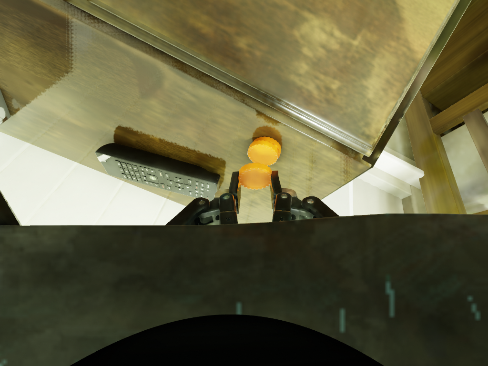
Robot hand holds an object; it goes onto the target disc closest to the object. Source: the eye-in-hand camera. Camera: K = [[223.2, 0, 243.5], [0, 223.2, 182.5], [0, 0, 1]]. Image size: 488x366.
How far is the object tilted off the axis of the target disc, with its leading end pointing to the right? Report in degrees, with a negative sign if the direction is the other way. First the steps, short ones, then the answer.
Leading end at (255, 173)
10 mm back along its center line: (255, 182)
If it were straight, that would be at (253, 182)
The difference has a component of 2.3 px to the right
At about 1.1 px/mm, that's 2.3 / 1.1 = 2.1 mm
Its tail end leans asin(2.1 / 10) = 12° that way, so its leading end points to the left
So: -12
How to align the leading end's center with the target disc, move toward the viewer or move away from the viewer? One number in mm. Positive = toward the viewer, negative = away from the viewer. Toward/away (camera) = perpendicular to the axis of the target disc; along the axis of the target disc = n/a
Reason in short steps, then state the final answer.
Leading end at (255, 173), target disc at (262, 155)
Gap along the axis ≈ 30.6 mm
Pushed straight on, it lands at (261, 150)
Its miss has a component of 5.0 px toward the viewer
Scale that way ≈ 0.67 px/mm
Offset = 5.0 / 0.67 = 7.5 mm
So: -7.5
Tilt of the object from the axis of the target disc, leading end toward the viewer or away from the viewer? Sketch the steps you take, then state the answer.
If it were straight, the object would be seen about 53° from end-on
It's seen about 50° from end-on
Its tail end leans 53 - 50 = 3° toward the viewer, so its leading end points away from the viewer
So: away
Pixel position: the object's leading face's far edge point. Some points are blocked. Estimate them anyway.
(252, 184)
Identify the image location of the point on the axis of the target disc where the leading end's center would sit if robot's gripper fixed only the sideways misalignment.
(256, 178)
